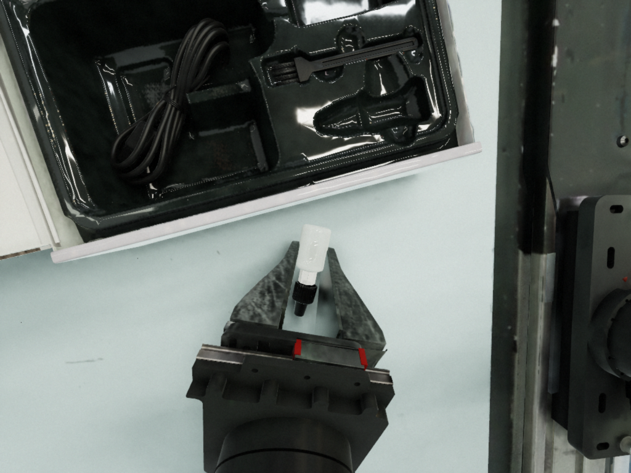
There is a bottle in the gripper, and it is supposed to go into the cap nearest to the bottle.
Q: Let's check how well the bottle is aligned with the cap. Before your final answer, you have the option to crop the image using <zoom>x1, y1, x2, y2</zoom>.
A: <zoom>260, 190, 360, 290</zoom>
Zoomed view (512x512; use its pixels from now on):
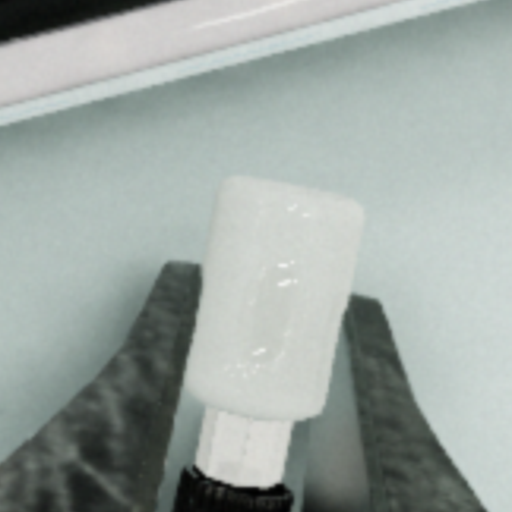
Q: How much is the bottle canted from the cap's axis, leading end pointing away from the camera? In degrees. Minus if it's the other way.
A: 3
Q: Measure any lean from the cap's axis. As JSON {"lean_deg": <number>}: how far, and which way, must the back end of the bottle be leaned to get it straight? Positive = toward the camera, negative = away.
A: {"lean_deg": -3}
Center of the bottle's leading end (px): [238, 472]
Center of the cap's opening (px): [238, 480]
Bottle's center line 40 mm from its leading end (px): [292, 194]
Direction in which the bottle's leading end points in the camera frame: [-0.19, 0.98, 0.10]
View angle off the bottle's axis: 73°
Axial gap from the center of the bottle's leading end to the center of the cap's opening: 1.0 mm
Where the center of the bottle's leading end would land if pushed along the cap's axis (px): [236, 479]
